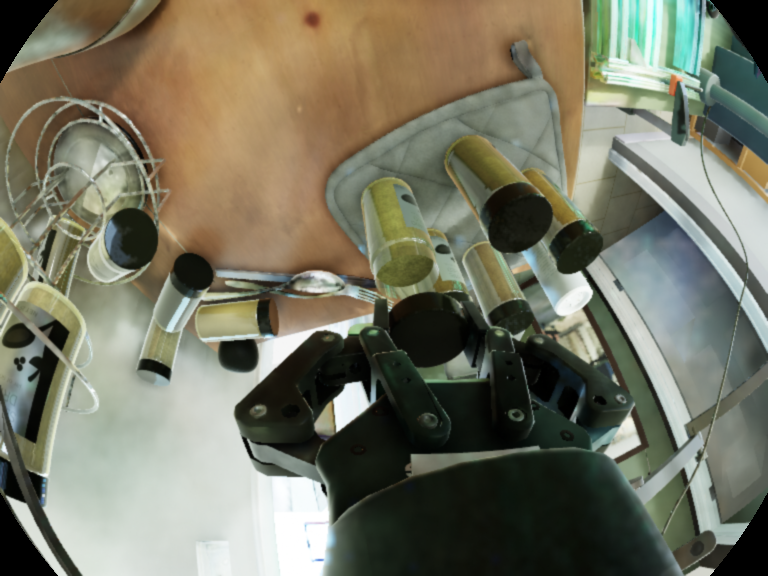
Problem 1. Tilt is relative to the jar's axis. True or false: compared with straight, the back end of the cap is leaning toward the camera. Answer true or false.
true
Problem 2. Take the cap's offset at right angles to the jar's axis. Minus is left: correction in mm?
-3.7 mm
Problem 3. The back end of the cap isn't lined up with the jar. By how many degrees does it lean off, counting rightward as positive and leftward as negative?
-2°
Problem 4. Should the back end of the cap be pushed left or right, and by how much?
Right, 2°
